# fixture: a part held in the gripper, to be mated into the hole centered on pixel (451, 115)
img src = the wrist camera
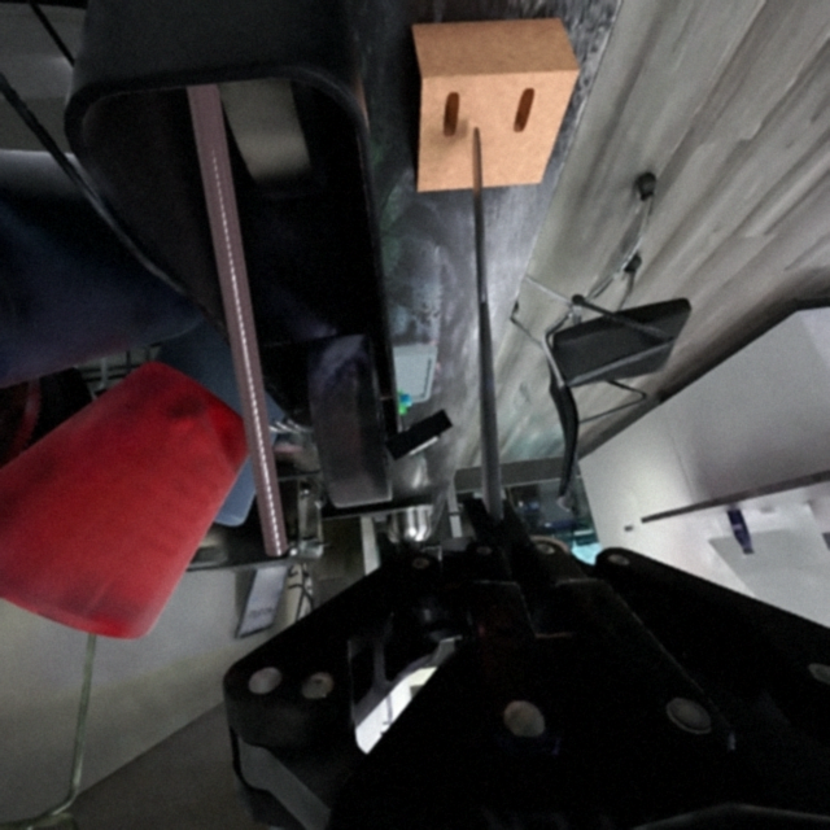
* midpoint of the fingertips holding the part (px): (485, 523)
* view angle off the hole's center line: 37 deg
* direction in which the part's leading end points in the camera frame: [0.01, -0.94, 0.34]
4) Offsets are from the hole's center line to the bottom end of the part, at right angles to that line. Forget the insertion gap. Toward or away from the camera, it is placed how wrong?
Too far away from the camera
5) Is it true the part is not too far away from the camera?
No
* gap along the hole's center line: 6.1 mm
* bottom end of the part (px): (475, 132)
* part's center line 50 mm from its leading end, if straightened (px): (493, 209)
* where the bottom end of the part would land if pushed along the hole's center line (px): (473, 123)
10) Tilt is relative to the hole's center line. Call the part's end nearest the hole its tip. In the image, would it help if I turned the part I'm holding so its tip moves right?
No
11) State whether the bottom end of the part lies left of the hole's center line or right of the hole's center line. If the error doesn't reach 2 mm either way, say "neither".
right
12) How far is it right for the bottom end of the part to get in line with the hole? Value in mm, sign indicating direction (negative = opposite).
-9.6
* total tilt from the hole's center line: 8 deg
